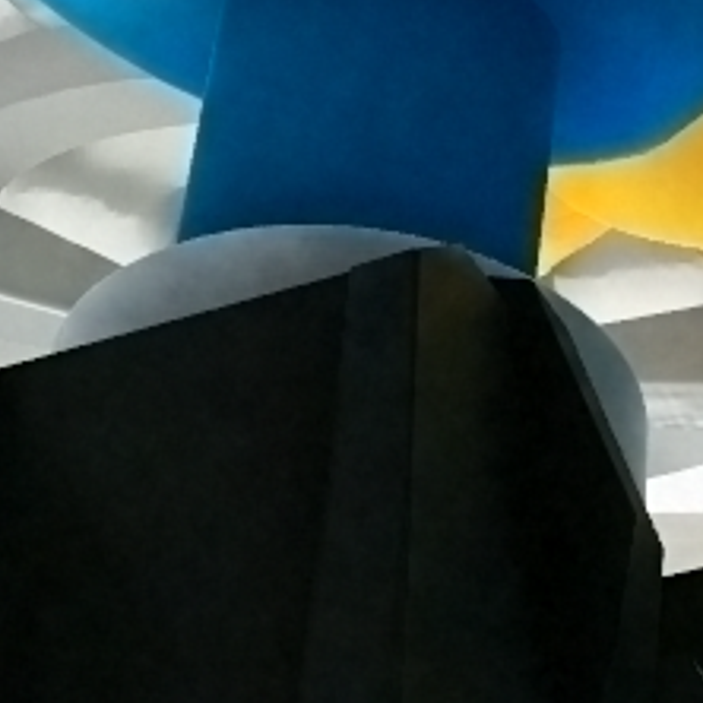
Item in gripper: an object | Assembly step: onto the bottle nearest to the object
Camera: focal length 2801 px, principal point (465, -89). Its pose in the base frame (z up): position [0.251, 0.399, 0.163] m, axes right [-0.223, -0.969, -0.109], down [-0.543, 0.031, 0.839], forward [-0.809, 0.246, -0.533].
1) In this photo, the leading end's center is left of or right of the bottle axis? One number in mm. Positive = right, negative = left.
+0.4
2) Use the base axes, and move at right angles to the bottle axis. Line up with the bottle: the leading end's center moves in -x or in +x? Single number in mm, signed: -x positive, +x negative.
-0.1
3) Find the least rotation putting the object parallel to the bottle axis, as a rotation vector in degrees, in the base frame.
[-4, -11, 0]
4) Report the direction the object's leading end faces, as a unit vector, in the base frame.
[-0.18, 0.08, -0.98]
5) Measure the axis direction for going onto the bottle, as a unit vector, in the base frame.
[0.00, 0.00, -1.00]
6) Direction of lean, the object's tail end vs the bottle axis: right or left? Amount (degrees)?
1° right
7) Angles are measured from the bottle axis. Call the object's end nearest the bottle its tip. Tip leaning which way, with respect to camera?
Away from the camera.
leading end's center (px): (347, 401)
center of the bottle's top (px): (353, 285)
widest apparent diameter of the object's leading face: 602 px
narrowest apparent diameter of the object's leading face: 338 px
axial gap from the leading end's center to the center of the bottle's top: 5.2 mm
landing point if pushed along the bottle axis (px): (363, 287)
